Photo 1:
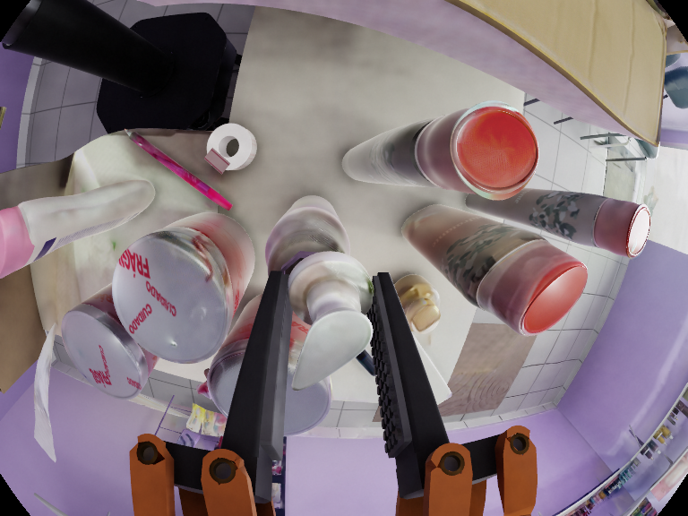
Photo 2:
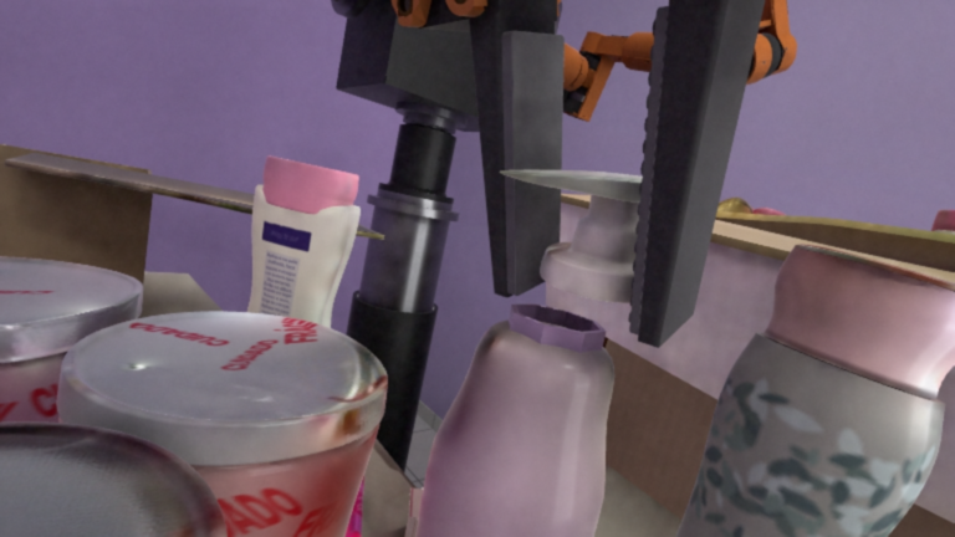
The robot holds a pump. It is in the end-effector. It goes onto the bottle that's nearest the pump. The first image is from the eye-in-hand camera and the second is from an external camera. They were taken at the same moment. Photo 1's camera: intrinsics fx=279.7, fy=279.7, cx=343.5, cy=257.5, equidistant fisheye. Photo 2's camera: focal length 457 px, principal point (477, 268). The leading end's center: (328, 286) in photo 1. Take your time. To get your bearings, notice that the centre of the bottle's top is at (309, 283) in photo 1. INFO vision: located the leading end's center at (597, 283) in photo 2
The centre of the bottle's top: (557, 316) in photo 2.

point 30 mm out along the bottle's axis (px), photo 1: (309, 319)
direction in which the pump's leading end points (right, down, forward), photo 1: [-0.11, -0.48, 0.87]
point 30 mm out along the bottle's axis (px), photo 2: (584, 207)
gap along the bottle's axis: 11.6 mm
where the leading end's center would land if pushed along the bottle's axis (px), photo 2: (587, 325)
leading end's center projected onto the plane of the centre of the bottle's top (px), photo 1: (327, 275)

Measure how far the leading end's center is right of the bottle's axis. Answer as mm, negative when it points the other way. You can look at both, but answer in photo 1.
+7.6

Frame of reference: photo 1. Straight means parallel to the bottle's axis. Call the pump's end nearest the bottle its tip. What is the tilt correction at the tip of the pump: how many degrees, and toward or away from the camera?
11° away from the camera

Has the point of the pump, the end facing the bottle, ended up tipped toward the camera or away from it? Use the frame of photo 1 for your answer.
Toward the camera

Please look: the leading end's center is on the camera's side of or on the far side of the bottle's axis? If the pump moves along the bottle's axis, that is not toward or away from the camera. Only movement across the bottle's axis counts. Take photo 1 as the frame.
camera's side

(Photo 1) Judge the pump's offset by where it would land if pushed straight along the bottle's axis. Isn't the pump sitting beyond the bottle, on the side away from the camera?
No
